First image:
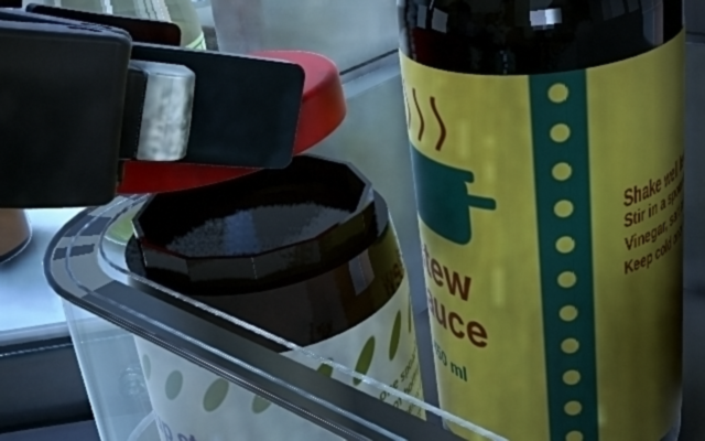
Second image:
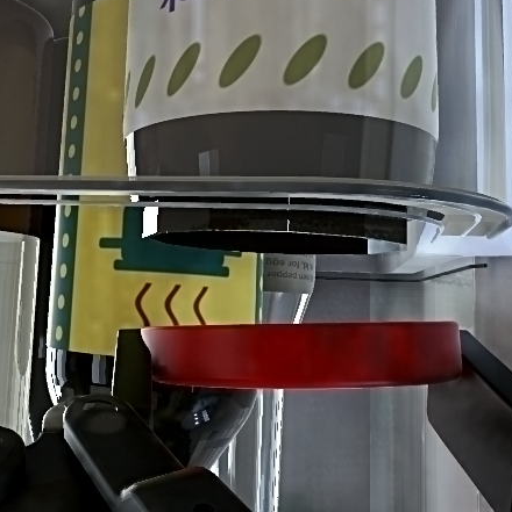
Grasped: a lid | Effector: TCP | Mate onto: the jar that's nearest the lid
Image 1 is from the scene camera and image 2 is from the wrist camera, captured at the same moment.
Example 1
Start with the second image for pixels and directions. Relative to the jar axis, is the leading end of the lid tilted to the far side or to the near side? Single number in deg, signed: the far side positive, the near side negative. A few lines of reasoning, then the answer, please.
If it were straight, the lid would be seen about 91° from end-on
It's seen about 90° from end-on
Its tail end leans 91 - 90 = 1° to the near side, so its leading end points to the far side
So: 1
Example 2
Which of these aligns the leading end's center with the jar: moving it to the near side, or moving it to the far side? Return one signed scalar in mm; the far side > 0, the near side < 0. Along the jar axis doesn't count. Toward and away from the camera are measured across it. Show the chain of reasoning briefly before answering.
The second image: leading end at (291, 323), jar at (272, 245)
The first image: leading end at (211, 137), jar at (251, 200)
Let g be the gap along the axis, d the offset away from the second image's camera, and s the offset to the right in the second image
s ≈ 4.7 mm
In the second image it looks 16.4 mm out along the axis: 1.0 g + 0.09 d = 16.4
In the first image it looks -6.4 mm across the axis (right is positive): 0.85 d - 0.53 s = -6.4
Solving: g = 16.8 mm, d = -4.6 mm
So: 4.6
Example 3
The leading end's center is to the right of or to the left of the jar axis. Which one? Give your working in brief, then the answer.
Leading end at (291, 323), jar at (272, 245)
Gap along the axis ≈ 16.8 mm
Pushed straight on, it lands at (294, 244)
Its miss has a component of 22.0 px right
Scale that way ≈ 4.69 px/mm
Offset = 22.0 / 4.69 = 4.7 mm
So: right
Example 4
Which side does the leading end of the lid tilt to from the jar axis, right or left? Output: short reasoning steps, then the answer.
Leading end at (291, 323)
10 mm back along its center line: (295, 372)
If it were straight, that would be at (290, 372)
The difference has a component of 4.6 px right
At about 4.95 px/mm, that's 4.6 / 4.95 = 0.9 mm
Its tail end leans asin(0.9 / 10) = 5° that way, so its leading end points left
So: left
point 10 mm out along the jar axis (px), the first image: (244, 162)
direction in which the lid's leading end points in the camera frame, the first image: [0.20, 0.90, 0.39]
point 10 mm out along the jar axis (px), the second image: (270, 290)
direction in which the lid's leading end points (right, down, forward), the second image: [-0.02, -0.98, 0.20]
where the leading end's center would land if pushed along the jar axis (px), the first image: (224, 202)
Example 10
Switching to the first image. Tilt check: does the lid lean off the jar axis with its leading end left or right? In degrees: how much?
right, 4°
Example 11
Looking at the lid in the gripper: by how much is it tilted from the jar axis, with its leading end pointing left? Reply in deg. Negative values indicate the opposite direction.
-4
